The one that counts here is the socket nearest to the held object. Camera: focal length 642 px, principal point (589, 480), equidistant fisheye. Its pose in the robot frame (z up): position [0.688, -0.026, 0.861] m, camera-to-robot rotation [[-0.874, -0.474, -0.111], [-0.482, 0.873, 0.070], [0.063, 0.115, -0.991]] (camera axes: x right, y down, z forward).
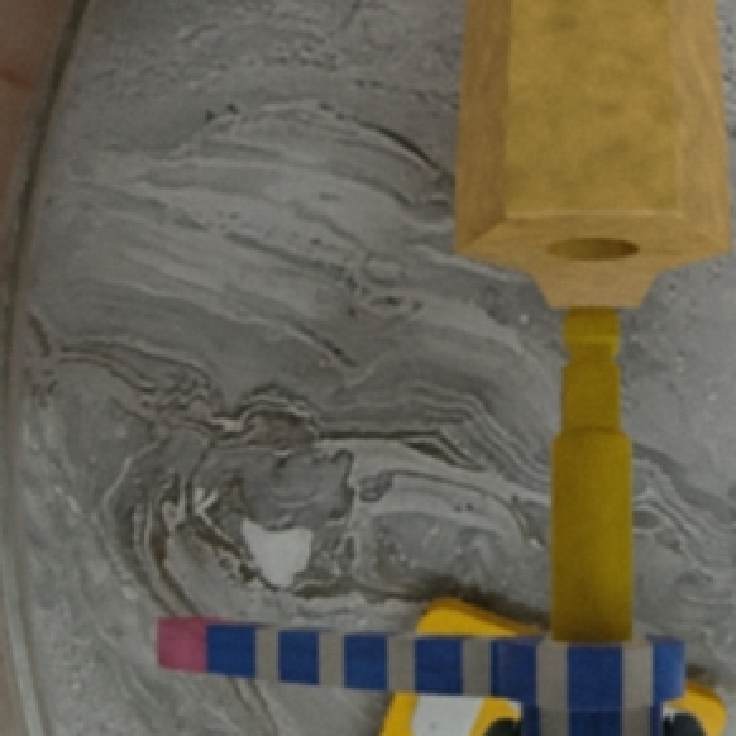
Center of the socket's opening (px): (592, 249)
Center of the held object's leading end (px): (591, 312)
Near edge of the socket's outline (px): (592, 237)
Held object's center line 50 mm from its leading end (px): (591, 636)
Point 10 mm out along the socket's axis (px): (593, 312)
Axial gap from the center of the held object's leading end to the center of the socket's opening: 9.6 mm
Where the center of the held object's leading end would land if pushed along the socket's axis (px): (590, 254)
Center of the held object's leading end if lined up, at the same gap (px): (593, 309)

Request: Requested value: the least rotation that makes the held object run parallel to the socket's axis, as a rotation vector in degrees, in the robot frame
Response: [-14, -8, 1]

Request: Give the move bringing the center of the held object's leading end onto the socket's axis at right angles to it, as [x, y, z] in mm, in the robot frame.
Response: [-0.1, -0.1, 3.2]

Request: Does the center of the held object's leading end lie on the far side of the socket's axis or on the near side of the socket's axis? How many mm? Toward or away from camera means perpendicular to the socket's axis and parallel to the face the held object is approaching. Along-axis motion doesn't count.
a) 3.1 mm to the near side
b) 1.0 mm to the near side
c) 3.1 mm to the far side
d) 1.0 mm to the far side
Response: c

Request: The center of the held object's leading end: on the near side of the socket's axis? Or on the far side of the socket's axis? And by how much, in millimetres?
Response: Far side, 3.1 mm

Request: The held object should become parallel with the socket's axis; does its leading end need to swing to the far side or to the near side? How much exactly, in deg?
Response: Near side, 16°

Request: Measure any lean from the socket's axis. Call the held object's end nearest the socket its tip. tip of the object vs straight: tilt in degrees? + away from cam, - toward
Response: +16°

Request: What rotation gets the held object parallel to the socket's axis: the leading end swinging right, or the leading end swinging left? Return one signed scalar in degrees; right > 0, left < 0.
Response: 0
